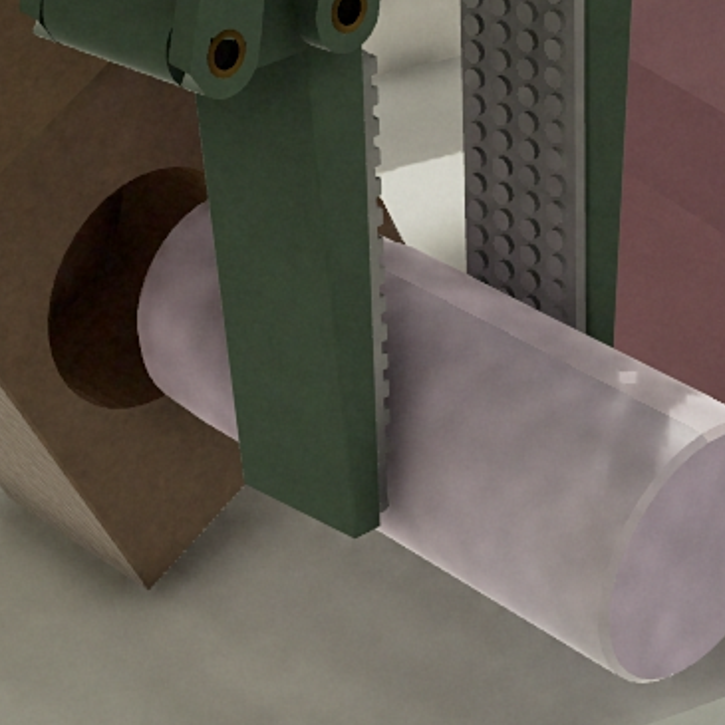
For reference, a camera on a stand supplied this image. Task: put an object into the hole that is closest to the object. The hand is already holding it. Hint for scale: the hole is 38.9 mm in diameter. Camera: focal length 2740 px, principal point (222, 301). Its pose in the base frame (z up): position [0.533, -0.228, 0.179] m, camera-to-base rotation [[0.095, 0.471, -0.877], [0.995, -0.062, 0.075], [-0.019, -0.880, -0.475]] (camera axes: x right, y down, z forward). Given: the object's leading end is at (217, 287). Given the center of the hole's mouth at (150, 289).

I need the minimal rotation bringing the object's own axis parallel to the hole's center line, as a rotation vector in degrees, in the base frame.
[1, -1, -1]

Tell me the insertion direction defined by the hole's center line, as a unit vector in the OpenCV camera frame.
[-0.65, -0.35, 0.67]

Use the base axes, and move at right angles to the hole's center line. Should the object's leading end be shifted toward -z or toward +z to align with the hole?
+z

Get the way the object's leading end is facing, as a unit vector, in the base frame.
[-0.81, -0.59, 0.03]

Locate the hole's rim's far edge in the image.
(226, 329)

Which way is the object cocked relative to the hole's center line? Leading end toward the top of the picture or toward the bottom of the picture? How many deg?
0.7° up

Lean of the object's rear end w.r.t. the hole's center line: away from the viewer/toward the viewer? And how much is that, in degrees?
2.0° away

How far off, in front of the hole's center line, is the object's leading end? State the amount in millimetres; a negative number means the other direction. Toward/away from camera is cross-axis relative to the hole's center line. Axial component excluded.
-11.2

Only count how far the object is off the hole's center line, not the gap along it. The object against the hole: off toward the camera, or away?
away

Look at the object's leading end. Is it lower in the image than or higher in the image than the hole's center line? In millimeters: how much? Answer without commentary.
5.0 mm higher

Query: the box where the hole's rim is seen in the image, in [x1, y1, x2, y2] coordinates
[47, 167, 247, 408]

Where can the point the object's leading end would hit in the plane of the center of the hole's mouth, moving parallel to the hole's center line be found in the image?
(210, 284)
